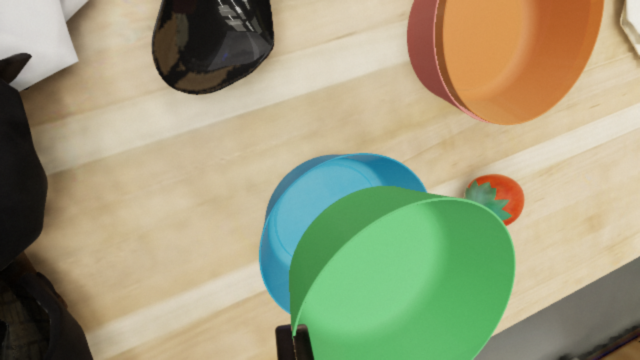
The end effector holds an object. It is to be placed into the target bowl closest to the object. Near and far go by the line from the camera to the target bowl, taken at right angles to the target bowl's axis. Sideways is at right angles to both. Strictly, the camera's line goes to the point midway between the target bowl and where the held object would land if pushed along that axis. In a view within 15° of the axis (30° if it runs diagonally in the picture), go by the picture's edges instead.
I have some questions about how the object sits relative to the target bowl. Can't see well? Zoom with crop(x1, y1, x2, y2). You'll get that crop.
crop(210, 60, 510, 360)
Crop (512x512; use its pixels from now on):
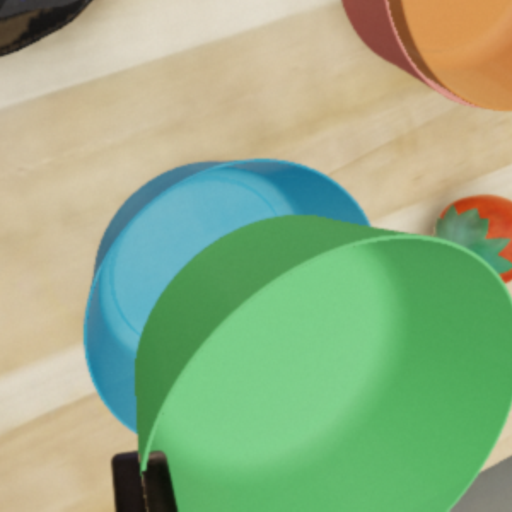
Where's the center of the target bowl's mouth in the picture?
[244, 315]
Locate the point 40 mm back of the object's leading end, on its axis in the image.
[335, 420]
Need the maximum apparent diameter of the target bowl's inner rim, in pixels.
316 px
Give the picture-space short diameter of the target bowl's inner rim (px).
257 px
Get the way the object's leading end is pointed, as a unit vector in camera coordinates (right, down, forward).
[-0.35, -0.33, 0.88]
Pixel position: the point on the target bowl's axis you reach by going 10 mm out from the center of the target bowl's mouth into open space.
[255, 328]
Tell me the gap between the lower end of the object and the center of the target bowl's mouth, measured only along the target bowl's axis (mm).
19.8 mm
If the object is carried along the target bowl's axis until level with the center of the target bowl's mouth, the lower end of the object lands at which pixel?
[245, 317]
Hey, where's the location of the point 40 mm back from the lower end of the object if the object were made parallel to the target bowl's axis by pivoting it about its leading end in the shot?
[331, 417]
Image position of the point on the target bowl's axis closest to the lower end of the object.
[267, 342]
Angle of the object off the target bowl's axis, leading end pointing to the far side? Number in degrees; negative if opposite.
-3.2
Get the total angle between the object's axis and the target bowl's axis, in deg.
3.2°
